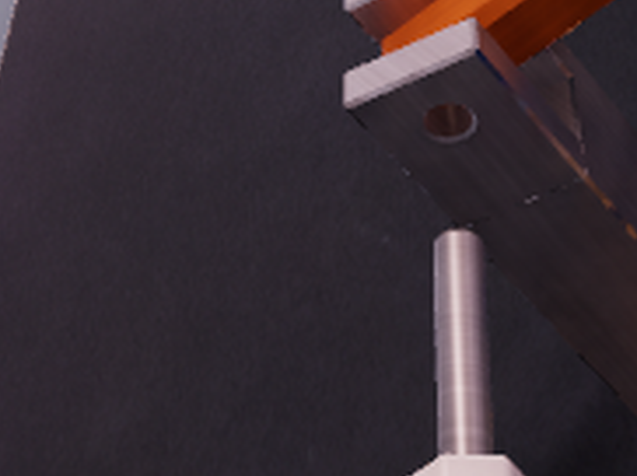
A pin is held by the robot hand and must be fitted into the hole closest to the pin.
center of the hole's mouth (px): [448, 122]
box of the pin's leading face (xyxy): [433, 224, 482, 251]
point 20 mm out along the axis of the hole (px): [454, 258]
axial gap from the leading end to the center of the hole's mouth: 17.6 mm
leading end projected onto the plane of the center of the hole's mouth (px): [452, 119]
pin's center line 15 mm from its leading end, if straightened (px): [463, 353]
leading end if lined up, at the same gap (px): [454, 241]

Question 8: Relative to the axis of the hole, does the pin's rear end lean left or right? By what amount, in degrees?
0.6° left

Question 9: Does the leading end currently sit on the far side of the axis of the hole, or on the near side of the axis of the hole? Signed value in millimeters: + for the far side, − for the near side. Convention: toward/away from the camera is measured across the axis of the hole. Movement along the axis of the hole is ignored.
-0.5

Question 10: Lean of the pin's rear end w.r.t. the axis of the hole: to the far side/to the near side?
far side

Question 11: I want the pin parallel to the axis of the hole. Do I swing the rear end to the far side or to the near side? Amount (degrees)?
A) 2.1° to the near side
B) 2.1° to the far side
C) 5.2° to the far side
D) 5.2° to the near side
D
